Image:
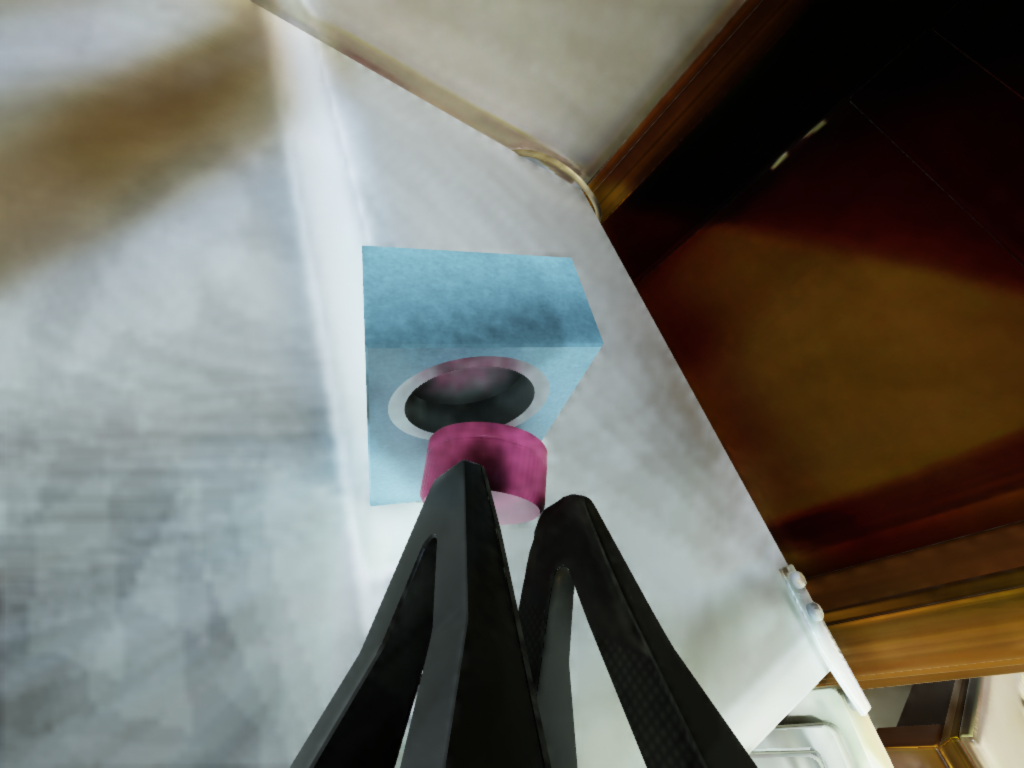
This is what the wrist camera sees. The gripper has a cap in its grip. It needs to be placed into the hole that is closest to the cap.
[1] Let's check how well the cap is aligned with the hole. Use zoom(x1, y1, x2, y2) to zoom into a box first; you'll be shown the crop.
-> zoom(340, 230, 600, 490)
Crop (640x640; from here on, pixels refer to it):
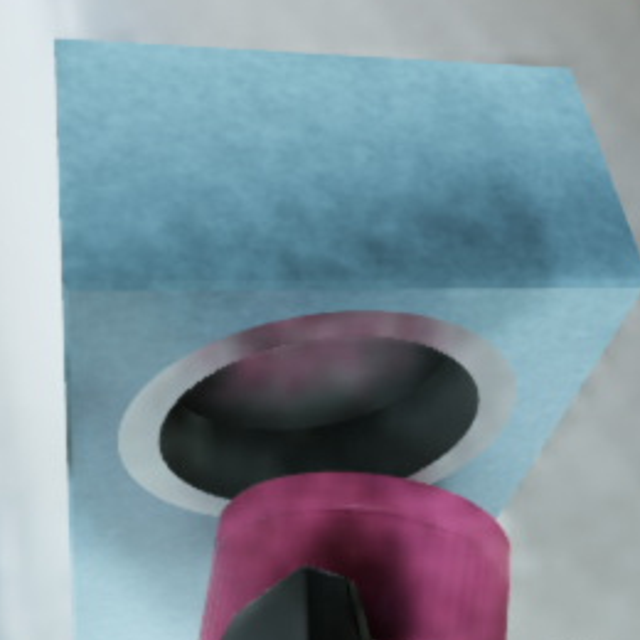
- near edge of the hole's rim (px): [305, 340]

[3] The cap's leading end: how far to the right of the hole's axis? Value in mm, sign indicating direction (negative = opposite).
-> +2.4

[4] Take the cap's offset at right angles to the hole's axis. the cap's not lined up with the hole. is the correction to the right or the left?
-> to the left
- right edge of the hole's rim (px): [479, 401]

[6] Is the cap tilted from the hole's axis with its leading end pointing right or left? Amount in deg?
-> right, 15°

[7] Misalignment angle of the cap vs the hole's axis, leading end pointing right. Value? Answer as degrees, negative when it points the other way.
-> +15
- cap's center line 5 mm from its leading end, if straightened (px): [373, 580]
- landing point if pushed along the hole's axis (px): [355, 486]
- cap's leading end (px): [365, 536]

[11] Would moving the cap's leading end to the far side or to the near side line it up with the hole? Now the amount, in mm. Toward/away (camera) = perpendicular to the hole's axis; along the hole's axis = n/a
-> near side, 13.6 mm

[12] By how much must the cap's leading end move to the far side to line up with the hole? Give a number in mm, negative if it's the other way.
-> -13.6
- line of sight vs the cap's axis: 66°
